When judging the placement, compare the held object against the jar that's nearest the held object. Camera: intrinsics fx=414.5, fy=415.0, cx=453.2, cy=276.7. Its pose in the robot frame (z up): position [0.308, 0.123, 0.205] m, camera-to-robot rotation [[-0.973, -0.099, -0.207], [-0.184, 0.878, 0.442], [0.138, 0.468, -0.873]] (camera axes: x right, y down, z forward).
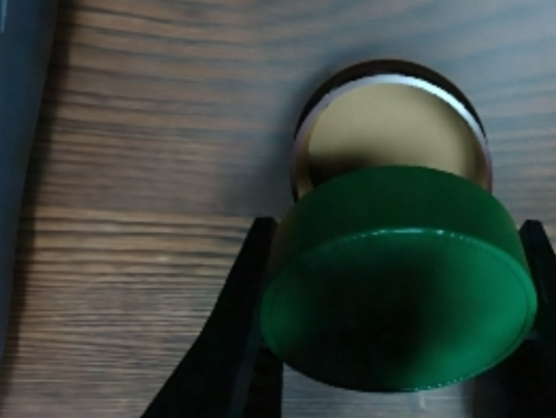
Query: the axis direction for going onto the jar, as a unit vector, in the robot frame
[0.00, 0.00, -1.00]
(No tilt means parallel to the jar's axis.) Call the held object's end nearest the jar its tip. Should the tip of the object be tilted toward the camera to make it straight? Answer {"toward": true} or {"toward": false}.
{"toward": false}
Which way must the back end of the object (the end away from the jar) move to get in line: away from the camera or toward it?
Toward it
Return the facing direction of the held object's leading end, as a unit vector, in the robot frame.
[0.06, -0.33, -0.94]
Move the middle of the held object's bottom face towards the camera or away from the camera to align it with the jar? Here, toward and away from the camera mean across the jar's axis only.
towards
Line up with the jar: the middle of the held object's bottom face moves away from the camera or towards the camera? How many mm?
towards, 19 mm
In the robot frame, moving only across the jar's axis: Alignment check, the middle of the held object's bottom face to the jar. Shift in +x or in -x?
+x
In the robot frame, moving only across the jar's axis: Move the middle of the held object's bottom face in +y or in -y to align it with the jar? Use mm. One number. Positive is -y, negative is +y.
18
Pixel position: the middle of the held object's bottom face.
(401, 270)
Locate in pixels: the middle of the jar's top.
(395, 186)
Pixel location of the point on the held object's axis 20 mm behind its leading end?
(404, 329)
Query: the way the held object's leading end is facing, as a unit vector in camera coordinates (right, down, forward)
[-0.12, -0.74, 0.66]
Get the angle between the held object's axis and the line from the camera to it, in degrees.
47°
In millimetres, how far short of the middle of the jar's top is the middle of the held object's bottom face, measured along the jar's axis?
18 mm
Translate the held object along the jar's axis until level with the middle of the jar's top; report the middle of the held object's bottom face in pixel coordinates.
(400, 244)
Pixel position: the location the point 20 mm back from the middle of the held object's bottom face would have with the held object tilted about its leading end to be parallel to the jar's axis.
(403, 308)
